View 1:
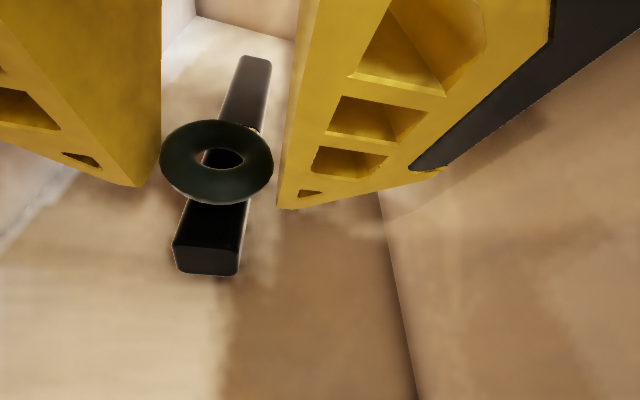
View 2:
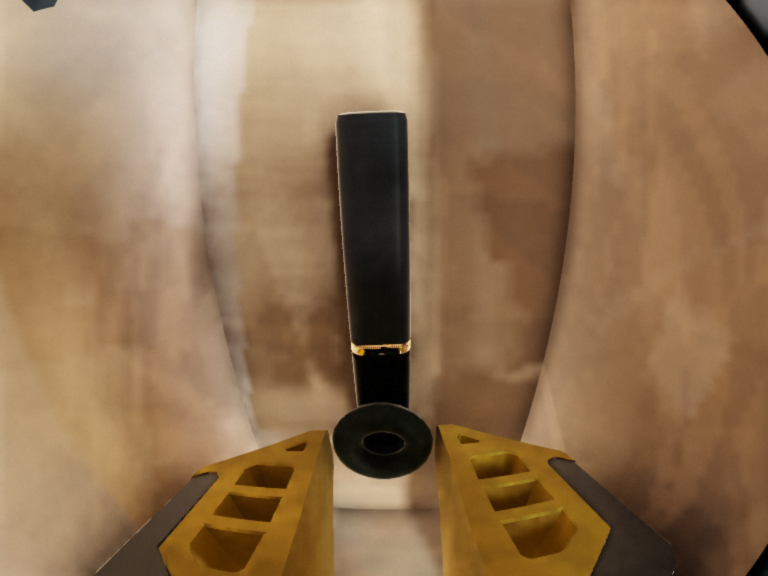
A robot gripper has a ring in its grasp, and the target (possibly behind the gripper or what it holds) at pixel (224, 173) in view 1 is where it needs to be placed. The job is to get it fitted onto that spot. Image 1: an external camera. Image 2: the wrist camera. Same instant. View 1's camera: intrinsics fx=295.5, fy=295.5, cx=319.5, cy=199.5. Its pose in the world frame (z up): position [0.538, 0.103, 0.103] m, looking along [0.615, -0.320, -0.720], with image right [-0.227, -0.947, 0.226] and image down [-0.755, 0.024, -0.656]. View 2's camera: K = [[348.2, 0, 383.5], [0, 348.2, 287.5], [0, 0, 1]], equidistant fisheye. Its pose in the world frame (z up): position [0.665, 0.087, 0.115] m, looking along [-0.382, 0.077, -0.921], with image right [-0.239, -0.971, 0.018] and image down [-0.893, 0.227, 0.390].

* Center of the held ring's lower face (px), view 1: (219, 169)
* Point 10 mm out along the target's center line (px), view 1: (223, 144)
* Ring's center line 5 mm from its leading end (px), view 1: (219, 153)
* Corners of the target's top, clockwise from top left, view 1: (216, 121), (259, 128), (235, 248), (170, 241)
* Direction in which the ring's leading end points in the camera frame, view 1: [-0.23, 0.68, 0.70]
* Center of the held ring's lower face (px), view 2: (382, 435)
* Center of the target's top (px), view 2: (383, 415)
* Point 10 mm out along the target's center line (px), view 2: (384, 442)
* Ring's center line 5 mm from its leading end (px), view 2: (383, 448)
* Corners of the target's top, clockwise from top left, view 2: (352, 347), (408, 345), (407, 464), (364, 465)
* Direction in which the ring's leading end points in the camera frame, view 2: [-0.02, -0.36, 0.93]
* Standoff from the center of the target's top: 4.6 mm
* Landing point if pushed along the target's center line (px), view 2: (382, 423)
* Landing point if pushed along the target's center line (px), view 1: (220, 181)
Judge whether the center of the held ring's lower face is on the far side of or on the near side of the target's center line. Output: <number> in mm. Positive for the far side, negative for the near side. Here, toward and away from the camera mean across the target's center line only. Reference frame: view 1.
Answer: -3.1
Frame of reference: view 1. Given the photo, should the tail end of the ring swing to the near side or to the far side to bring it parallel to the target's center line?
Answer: Near side
